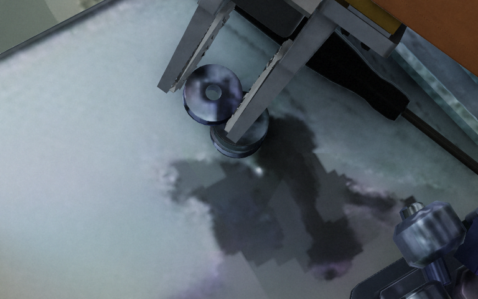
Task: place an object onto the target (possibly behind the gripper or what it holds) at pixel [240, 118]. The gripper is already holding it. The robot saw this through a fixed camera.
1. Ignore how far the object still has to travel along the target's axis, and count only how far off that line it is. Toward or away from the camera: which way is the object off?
Away from the camera

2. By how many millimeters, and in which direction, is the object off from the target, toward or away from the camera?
7.0 mm away from the camera

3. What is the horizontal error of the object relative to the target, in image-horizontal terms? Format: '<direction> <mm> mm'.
left 11.6 mm

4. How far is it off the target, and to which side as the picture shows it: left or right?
11.6 mm to the left

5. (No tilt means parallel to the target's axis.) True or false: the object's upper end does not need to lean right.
true
